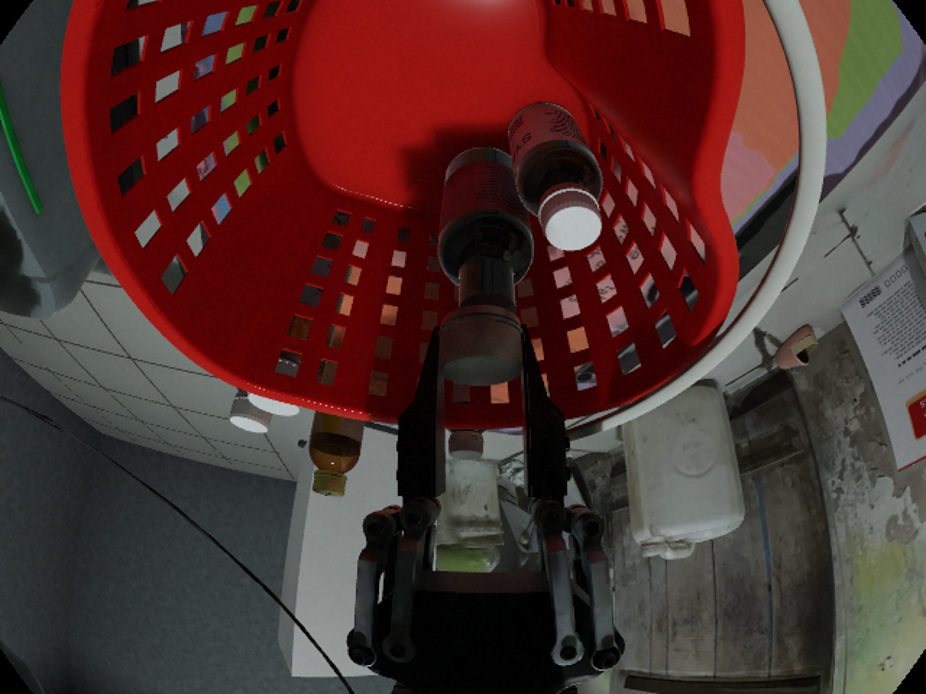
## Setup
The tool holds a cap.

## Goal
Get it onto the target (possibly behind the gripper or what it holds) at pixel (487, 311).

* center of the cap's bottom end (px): [480, 324]
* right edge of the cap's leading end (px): [520, 323]
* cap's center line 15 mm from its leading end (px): [481, 362]
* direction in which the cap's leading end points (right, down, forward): [0.01, -0.90, 0.43]
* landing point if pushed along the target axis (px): [480, 309]
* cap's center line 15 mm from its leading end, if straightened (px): [480, 359]
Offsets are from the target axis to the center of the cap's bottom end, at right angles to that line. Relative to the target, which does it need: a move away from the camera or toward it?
away
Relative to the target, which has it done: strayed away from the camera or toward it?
toward
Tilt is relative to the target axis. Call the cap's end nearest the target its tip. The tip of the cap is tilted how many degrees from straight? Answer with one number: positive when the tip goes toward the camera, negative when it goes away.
+8°
